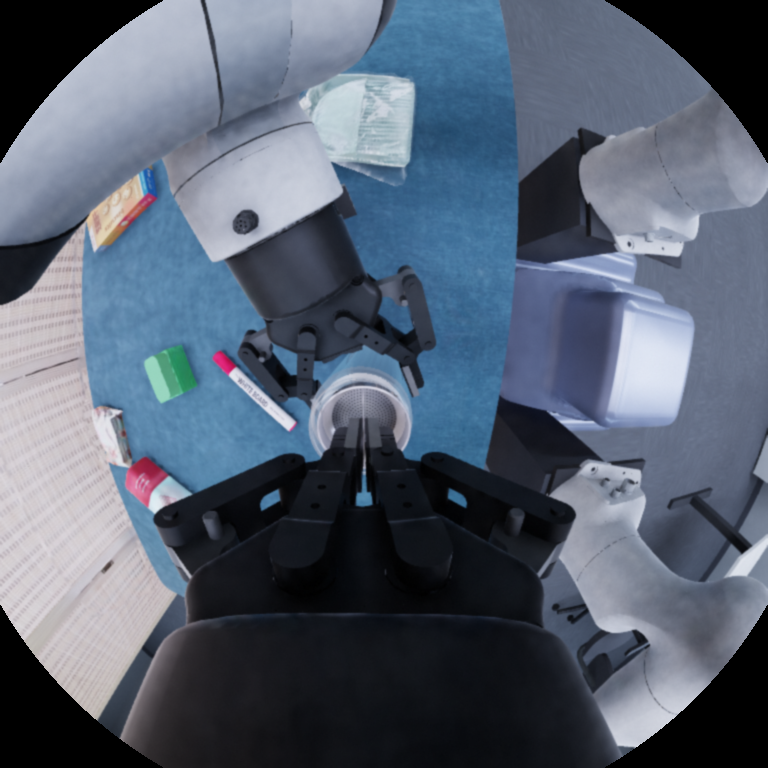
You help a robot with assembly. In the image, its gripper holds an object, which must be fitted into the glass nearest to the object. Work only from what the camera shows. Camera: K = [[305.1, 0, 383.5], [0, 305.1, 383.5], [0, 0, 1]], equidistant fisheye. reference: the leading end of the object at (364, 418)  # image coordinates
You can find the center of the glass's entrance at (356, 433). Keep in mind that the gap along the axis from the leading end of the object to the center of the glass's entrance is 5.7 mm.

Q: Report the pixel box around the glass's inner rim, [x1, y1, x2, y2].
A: [313, 390, 402, 471]
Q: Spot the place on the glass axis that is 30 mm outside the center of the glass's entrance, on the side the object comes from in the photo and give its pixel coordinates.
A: (350, 457)
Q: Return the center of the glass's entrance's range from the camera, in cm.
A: 18.8 cm
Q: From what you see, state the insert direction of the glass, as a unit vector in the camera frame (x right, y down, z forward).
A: [0.04, -0.27, 0.96]
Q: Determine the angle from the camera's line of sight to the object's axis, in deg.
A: 26°
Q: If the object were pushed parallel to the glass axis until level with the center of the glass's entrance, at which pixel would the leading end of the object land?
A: (365, 414)
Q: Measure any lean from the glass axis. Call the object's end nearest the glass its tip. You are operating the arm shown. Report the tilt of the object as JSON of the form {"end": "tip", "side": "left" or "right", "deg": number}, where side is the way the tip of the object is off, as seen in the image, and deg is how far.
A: {"end": "tip", "side": "left", "deg": 5}
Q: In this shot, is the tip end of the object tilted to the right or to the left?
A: It's tilted to the left.
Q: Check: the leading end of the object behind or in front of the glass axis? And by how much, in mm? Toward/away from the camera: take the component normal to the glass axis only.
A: In front, 13.4 mm
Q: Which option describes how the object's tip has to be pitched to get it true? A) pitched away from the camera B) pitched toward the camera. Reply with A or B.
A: A
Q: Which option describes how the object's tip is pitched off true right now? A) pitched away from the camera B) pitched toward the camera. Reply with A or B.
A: B
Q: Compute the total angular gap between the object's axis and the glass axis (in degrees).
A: 6°
